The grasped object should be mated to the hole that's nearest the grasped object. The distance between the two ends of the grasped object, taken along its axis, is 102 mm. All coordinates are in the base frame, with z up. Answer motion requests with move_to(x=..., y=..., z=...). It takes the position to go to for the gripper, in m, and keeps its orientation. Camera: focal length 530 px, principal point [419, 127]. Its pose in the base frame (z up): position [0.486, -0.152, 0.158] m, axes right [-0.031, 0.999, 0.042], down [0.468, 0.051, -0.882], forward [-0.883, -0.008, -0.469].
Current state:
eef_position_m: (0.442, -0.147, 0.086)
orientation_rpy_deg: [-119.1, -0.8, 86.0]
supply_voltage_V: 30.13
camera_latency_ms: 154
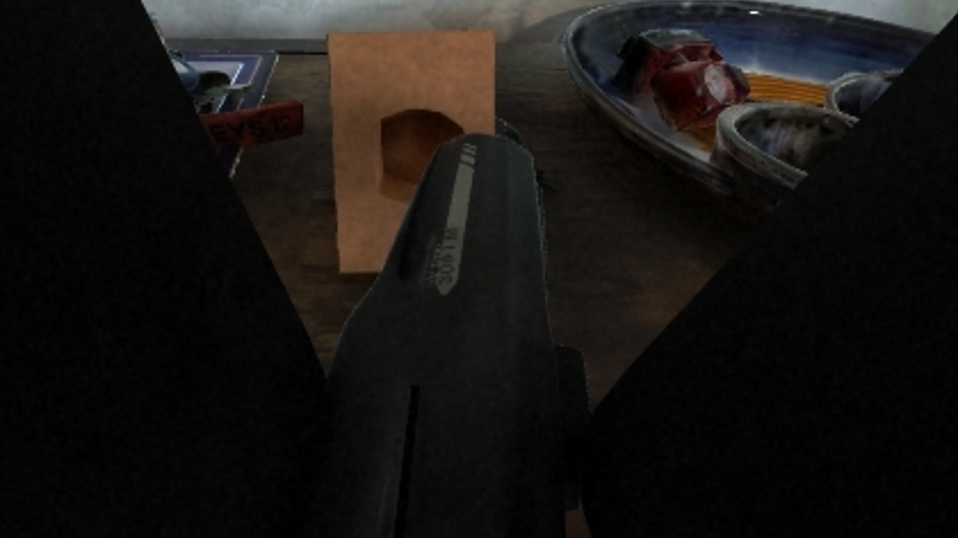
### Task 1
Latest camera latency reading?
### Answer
154 ms

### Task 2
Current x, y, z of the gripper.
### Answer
(0.442, -0.147, 0.086)

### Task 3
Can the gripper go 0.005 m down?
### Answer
move_to(x=0.442, y=-0.147, z=0.081)

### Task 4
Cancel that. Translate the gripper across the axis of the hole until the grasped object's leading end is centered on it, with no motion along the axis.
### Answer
move_to(x=0.443, y=-0.164, z=0.084)
